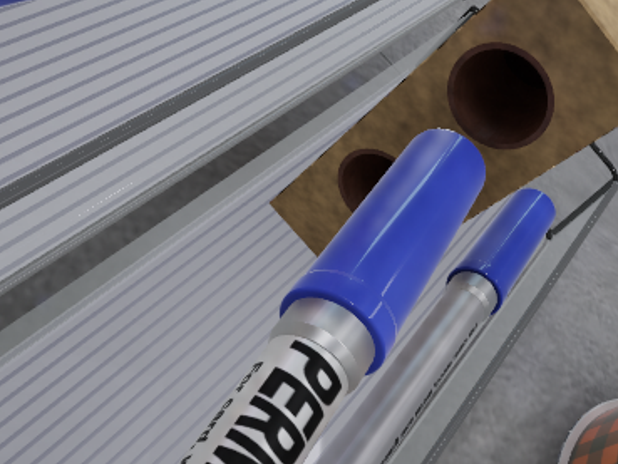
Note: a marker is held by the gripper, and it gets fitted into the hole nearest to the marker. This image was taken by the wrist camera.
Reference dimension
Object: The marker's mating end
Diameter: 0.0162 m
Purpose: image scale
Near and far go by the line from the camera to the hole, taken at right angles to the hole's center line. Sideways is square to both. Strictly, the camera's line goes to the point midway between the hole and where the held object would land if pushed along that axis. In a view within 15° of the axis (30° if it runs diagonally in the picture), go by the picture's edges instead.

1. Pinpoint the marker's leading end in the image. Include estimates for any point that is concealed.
(446, 165)
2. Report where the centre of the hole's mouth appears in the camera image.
(499, 98)
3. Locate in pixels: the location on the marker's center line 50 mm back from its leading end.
(320, 349)
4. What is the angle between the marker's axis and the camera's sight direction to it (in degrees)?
38°
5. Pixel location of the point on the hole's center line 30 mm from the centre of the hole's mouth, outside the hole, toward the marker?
(434, 171)
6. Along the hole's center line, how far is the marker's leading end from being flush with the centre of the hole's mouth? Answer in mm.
17.9 mm
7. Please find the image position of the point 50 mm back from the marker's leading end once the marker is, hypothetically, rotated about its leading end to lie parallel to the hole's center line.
(301, 331)
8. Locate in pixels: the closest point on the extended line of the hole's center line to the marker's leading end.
(462, 139)
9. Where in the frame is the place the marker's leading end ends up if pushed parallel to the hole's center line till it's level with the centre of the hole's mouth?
(482, 123)
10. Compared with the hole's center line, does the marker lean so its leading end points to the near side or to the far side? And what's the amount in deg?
0°
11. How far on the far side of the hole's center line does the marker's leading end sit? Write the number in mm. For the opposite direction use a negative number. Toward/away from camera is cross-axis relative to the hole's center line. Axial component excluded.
6.6
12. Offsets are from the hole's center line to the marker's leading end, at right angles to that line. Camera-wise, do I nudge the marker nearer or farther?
nearer
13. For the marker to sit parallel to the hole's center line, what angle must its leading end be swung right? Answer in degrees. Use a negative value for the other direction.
4
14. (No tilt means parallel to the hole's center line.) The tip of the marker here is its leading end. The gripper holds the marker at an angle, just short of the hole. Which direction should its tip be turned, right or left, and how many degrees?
Right, 4 degrees
